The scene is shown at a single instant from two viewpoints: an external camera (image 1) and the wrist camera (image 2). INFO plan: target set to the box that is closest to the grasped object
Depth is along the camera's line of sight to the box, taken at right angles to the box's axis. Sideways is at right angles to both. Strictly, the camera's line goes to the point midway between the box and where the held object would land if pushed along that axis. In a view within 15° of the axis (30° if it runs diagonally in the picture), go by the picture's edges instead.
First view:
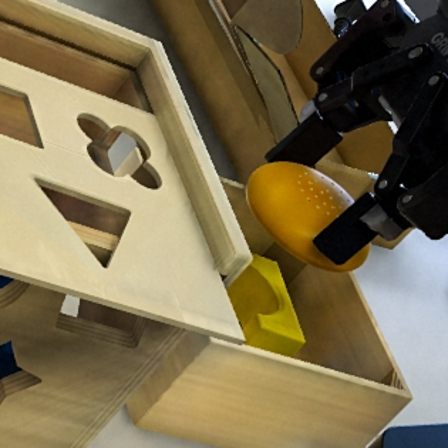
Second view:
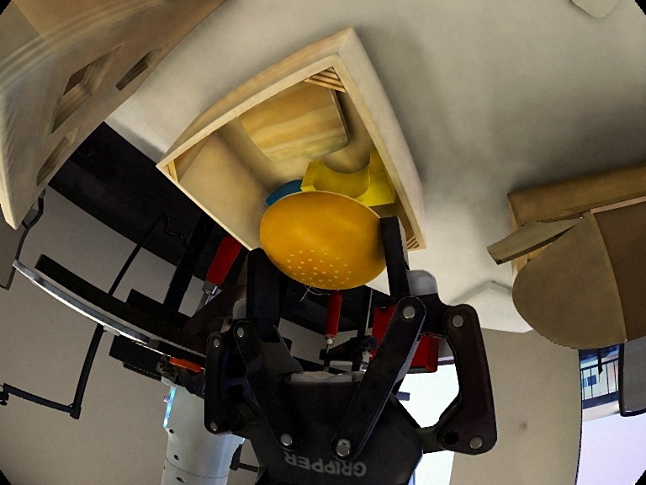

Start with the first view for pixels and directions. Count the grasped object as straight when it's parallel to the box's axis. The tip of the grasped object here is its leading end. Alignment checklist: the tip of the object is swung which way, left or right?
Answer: right
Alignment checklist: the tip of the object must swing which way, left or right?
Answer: left
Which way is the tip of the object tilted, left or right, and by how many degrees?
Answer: Right, 3 degrees
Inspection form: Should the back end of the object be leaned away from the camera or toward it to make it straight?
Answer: The back end should be leaned 2° away from the camera.
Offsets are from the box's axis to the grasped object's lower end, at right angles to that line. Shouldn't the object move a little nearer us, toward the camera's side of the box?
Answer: Yes
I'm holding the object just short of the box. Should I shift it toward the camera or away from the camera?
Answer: I should shift it toward the camera.
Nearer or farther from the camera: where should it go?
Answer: nearer
